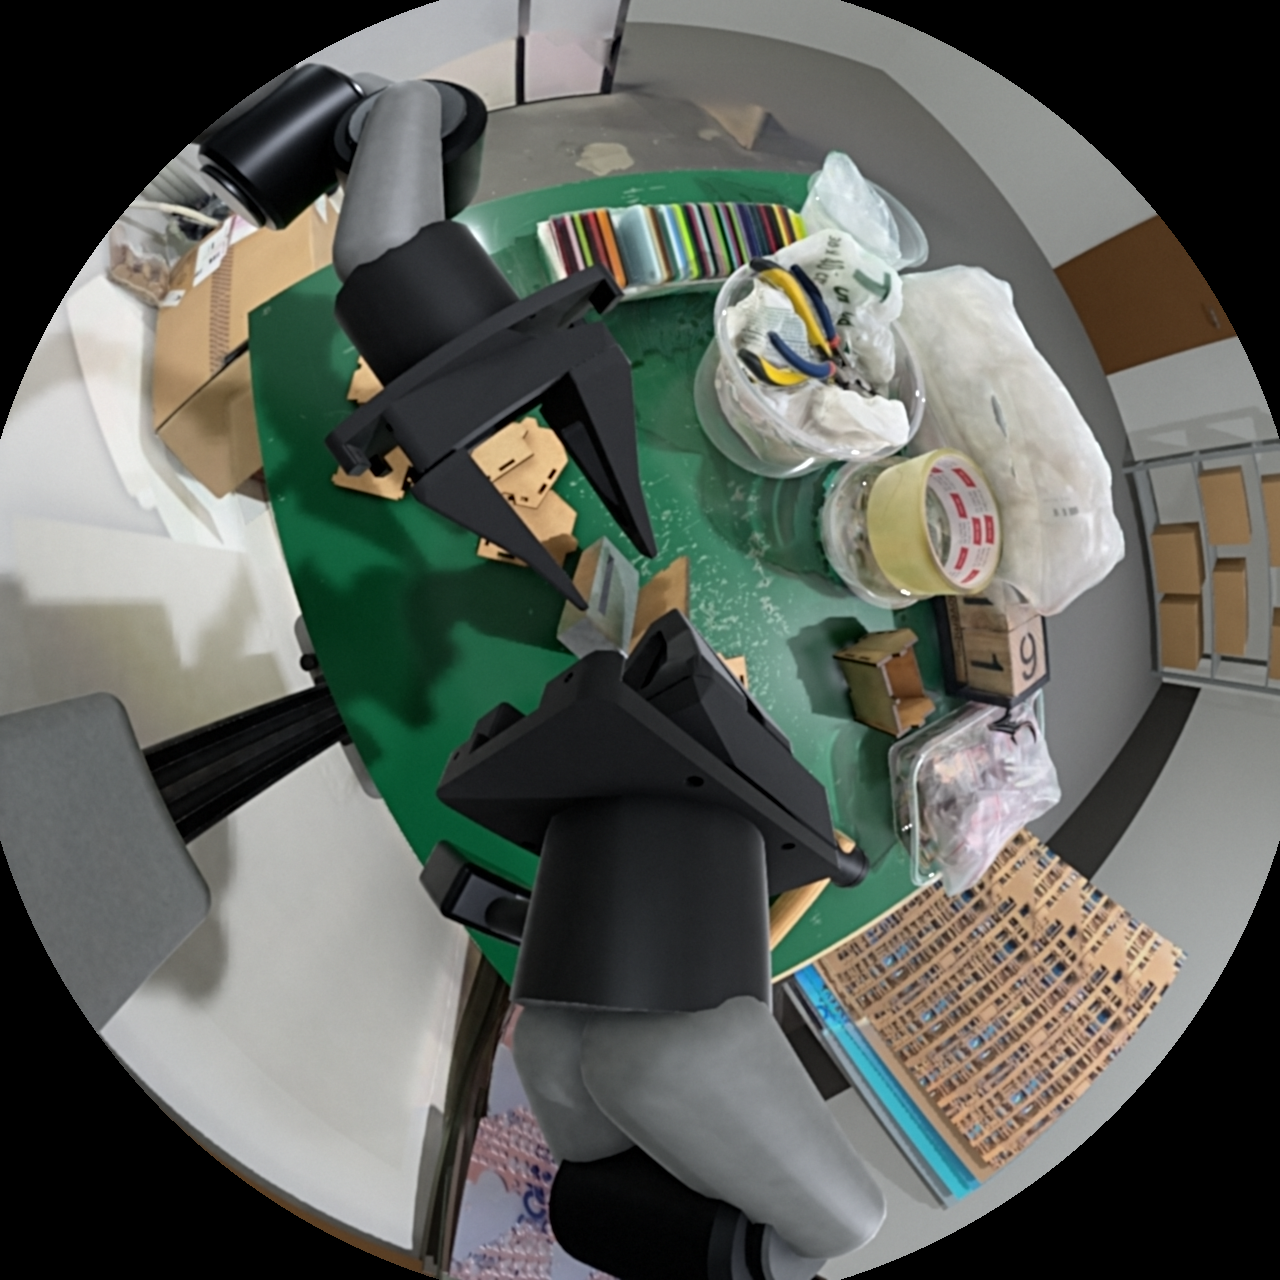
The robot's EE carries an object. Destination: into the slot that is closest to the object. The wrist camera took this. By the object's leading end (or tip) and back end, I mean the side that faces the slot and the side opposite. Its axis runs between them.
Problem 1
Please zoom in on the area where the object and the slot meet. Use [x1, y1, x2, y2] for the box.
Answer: [510, 480, 820, 790]
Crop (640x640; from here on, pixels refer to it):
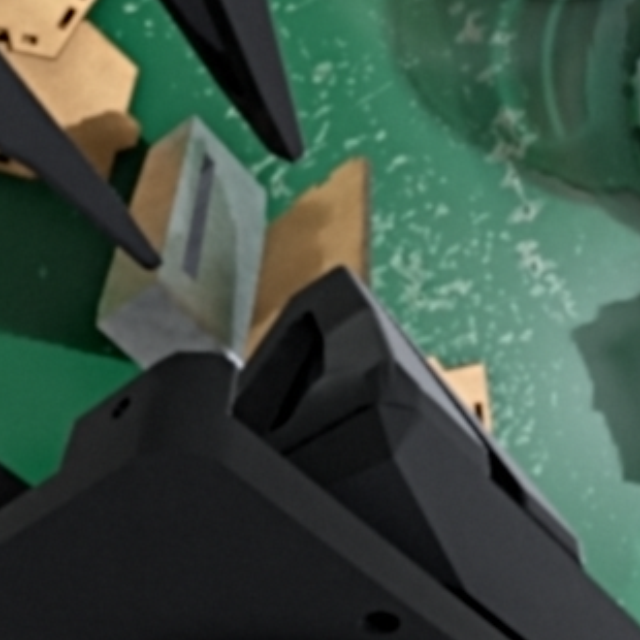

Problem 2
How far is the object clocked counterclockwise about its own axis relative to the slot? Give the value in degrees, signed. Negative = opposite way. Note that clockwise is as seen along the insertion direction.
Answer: 0

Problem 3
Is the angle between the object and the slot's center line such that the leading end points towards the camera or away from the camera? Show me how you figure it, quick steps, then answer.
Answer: Leading end at (259, 295)
30 mm back along its center line: (363, 224)
If it were straight, that would be at (368, 222)
The difference has a component of 4.0 px towards the camera
At about 1.18 px/mm, that's 4.0 / 1.18 = 3.4 mm
Its back end leans asin(3.4 / 30) = 7° that way, so its leading end points away from the camera
Final answer: Away

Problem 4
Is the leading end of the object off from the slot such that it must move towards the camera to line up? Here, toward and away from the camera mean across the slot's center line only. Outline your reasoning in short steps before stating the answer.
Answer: Leading end at (259, 295), slot at (200, 209)
Gap along the axis ≈ 6.5 mm
Pushed straight in, it lands at (237, 310)
Its miss has a component of 28.1 px towards the camera
Scale that way ≈ 1.64 px/mm
Offset = 28.1 / 1.64 = 17.1 mm
Final answer: No
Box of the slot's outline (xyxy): [181, 150, 215, 283]
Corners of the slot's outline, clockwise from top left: (204, 150), (215, 162), (196, 283), (181, 269)
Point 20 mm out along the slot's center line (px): (264, 162)
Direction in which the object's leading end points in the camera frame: [-0.73, 0.48, 0.49]
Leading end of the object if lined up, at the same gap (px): (221, 194)
